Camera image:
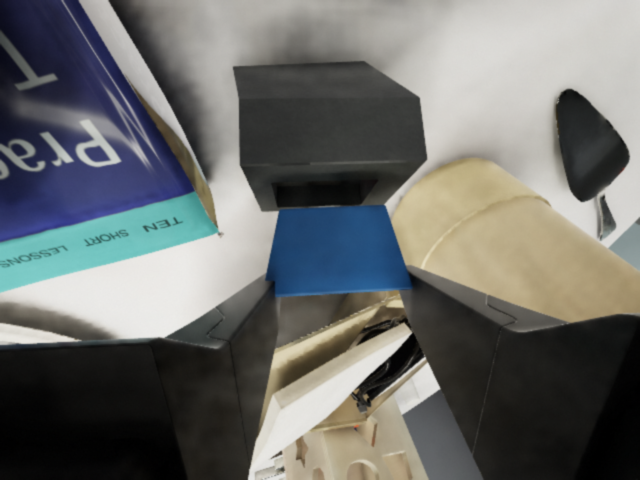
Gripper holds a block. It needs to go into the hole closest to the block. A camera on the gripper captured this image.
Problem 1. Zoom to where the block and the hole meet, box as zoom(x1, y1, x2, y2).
zoom(160, 100, 440, 380)
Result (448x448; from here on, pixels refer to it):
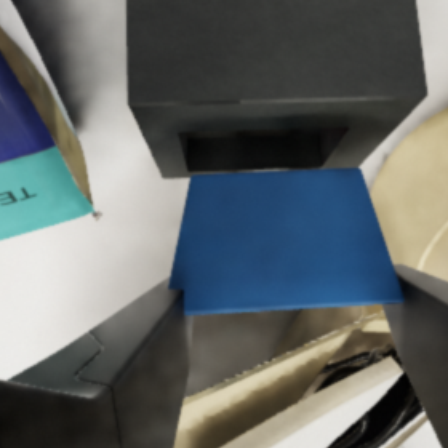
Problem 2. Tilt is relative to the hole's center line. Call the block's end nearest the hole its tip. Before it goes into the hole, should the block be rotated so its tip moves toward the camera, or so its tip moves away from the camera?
It should be rotated so its tip moves away from the camera.
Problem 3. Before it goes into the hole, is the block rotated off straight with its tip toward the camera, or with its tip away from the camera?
It's rotated with its tip toward the camera.
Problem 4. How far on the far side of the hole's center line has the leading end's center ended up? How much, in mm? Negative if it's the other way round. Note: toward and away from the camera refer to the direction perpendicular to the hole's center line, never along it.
-14.6
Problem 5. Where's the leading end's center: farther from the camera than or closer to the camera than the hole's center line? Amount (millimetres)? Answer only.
closer, 14.6 mm
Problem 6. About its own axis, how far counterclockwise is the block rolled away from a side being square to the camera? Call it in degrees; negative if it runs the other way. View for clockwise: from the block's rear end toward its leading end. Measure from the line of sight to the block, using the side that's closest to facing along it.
-5
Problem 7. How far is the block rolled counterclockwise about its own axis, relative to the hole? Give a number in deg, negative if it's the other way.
2
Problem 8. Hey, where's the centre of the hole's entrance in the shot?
(259,152)
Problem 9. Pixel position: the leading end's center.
(271,187)
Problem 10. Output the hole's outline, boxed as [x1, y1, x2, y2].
[177, 126, 350, 172]
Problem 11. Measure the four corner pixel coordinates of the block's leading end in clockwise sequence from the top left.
(188,173), (363,166), (332,197), (201,203)
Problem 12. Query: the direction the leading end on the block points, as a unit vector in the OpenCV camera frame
[-0.05, -0.99, 0.14]
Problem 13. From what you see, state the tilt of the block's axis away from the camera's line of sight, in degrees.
78 degrees
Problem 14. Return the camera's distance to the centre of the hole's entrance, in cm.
13.4 cm
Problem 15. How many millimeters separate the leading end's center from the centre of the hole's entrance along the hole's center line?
13.9 mm
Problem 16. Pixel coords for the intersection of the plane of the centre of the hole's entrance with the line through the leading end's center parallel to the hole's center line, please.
(267,132)
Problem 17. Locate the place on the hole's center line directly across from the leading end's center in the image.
(262,200)
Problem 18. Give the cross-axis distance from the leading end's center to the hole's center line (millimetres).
14.8 mm
